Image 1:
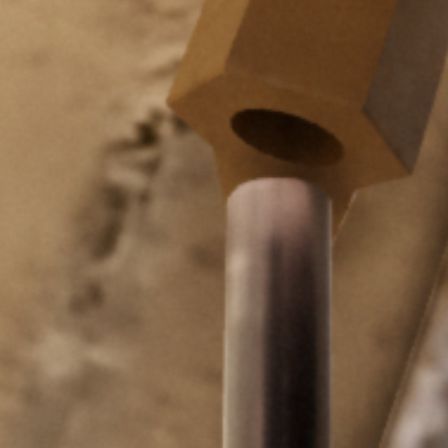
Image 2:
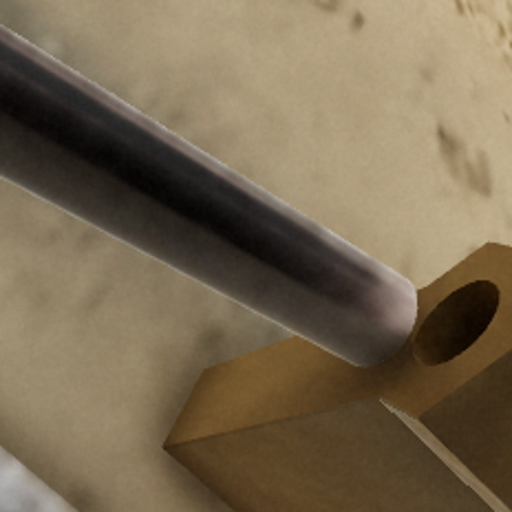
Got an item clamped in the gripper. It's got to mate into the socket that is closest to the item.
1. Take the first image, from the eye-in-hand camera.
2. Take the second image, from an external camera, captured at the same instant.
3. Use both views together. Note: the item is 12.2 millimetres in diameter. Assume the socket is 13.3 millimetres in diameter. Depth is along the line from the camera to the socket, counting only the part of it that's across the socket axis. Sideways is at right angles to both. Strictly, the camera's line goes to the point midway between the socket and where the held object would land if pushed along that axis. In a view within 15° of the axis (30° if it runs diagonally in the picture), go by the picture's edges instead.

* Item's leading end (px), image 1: (279, 194)
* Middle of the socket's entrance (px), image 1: (287, 138)
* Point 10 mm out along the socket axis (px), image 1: (260, 218)
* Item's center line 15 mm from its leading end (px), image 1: (278, 315)
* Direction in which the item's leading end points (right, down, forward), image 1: [0.00, -1.00, 0.09]
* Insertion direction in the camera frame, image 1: [0.29, -0.95, 0.08]
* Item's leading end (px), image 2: (385, 323)
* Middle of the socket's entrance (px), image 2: (456, 321)
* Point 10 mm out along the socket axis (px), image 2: (406, 268)
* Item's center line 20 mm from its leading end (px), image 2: (266, 254)
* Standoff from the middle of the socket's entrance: 0.34 cm
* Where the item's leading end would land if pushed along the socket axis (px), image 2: (402, 340)
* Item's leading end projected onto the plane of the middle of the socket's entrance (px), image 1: (287, 169)
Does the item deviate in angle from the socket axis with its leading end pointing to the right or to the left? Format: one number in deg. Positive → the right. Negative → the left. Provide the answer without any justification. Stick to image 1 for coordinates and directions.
-16.5
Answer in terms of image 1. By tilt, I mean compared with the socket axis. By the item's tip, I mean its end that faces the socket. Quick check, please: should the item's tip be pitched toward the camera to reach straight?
Yes
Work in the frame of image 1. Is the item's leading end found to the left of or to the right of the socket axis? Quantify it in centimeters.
Right, 0.11 cm
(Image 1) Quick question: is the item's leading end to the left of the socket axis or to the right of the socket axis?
Right
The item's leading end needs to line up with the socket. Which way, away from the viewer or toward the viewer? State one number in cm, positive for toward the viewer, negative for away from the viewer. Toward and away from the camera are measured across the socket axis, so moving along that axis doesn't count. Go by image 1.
0.91
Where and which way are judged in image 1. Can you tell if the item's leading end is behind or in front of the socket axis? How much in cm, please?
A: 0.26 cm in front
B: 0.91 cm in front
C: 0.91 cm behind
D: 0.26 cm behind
C
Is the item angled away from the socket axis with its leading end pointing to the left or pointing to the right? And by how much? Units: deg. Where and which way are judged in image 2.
Right, 11.5 degrees
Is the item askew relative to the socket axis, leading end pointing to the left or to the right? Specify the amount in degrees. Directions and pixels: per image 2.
Right, 11.5 degrees
